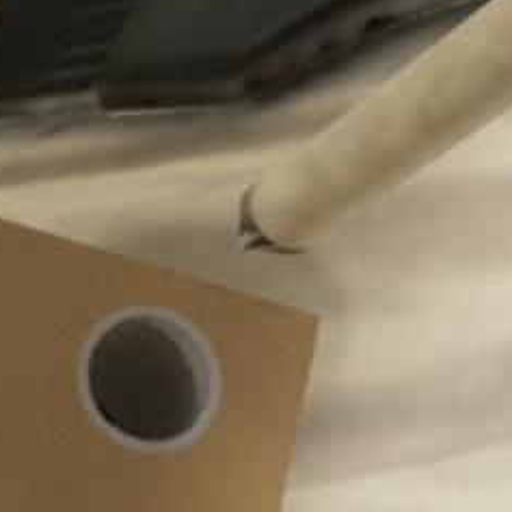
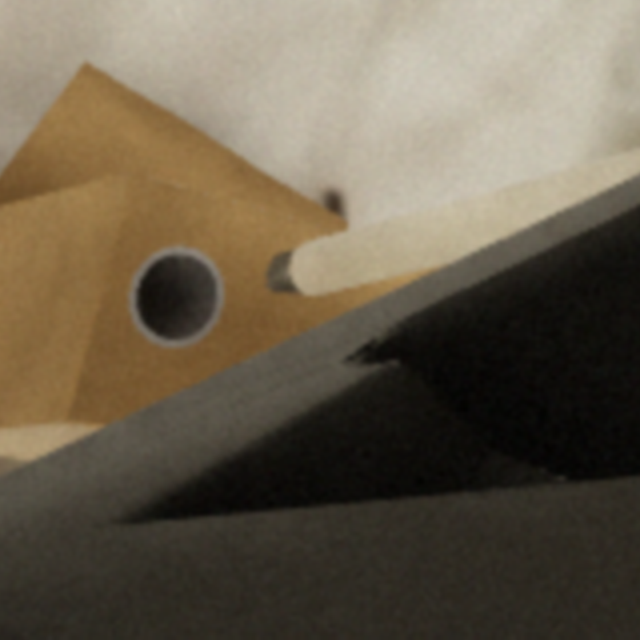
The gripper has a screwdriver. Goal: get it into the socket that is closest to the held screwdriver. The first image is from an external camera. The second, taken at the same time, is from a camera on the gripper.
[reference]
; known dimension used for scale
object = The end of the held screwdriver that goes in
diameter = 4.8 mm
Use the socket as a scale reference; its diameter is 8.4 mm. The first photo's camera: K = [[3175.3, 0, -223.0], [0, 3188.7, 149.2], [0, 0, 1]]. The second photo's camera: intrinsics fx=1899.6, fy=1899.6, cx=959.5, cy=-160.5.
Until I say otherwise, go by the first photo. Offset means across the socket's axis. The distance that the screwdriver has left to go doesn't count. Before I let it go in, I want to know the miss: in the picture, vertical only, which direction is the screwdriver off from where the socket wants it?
Up

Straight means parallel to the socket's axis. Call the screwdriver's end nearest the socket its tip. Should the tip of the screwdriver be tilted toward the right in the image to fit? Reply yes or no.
yes
